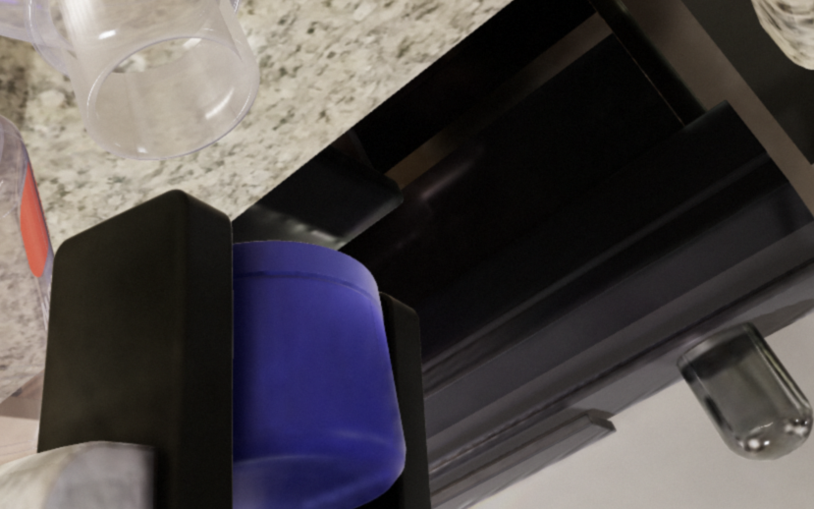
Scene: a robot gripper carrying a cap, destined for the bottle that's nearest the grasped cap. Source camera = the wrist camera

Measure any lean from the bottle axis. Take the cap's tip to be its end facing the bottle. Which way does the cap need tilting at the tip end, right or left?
Left
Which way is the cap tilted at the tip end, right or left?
Right
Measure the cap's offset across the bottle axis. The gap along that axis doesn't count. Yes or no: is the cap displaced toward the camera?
No
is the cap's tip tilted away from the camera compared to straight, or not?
yes
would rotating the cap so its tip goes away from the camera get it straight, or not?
no
